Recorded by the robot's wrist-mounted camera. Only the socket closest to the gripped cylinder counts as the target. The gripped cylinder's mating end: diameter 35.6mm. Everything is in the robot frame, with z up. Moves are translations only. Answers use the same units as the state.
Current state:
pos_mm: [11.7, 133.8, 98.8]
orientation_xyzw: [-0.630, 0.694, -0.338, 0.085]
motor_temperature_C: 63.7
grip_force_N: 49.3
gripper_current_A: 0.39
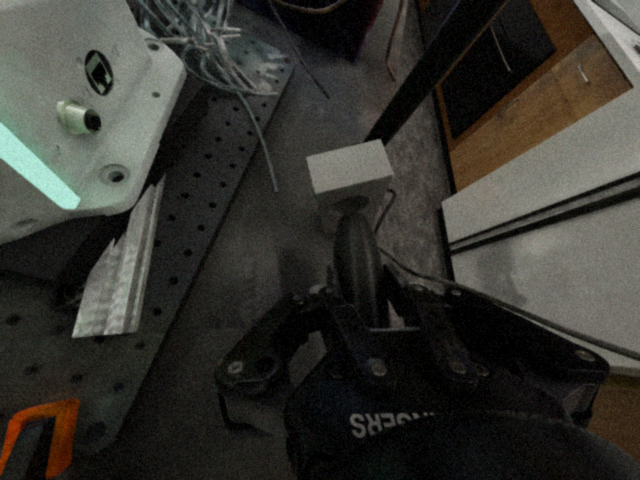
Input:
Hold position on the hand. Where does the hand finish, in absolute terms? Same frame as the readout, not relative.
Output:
[11.7, 133.8, 98.8]
